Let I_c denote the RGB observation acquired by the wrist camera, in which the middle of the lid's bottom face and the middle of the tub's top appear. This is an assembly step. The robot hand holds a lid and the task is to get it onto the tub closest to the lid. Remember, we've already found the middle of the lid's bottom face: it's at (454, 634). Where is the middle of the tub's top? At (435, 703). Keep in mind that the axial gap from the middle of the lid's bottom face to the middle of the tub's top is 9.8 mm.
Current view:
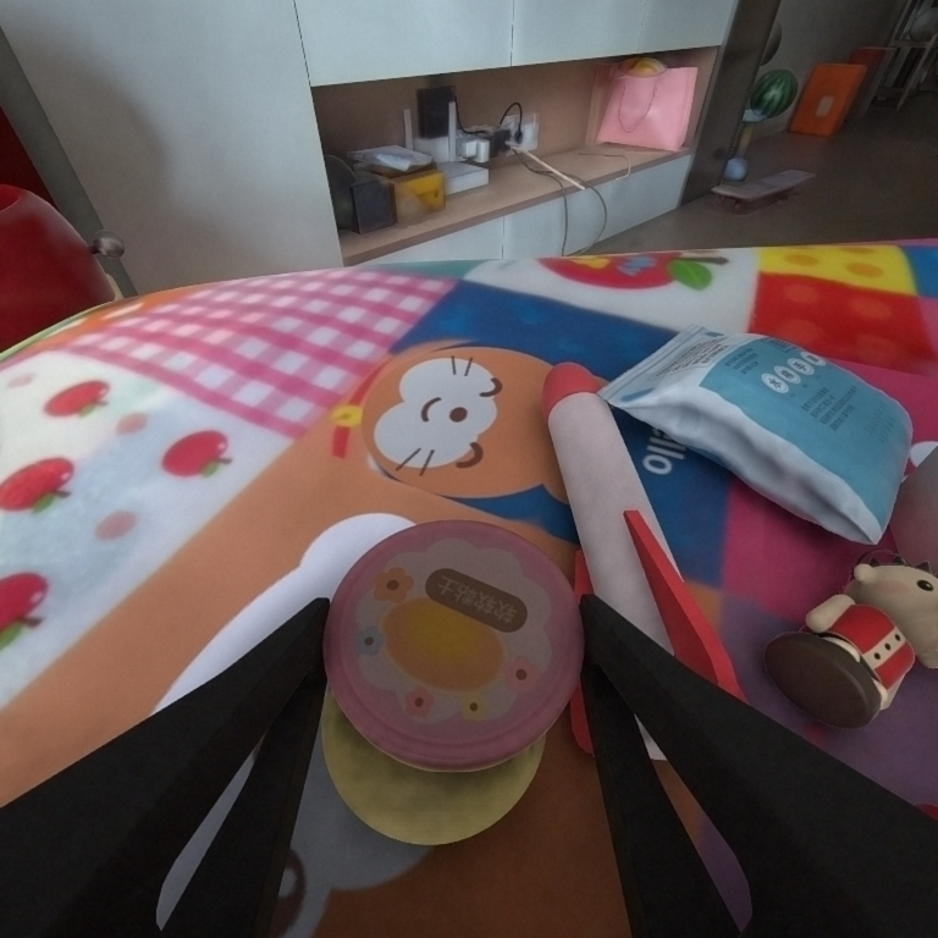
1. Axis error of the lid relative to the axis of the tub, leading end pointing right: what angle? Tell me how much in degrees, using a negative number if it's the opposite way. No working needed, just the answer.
-1

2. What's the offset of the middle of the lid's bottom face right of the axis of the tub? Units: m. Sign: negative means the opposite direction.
0.006

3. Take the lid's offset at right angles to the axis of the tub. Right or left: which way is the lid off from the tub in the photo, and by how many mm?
Right, 6 mm

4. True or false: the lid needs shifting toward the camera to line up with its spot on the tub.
True

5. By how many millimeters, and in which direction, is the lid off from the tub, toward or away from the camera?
12 mm away from the camera
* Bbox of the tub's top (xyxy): [323, 602, 548, 845]
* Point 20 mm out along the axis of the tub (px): (431, 668)
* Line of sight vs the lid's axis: 27°
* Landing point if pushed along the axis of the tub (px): (455, 652)
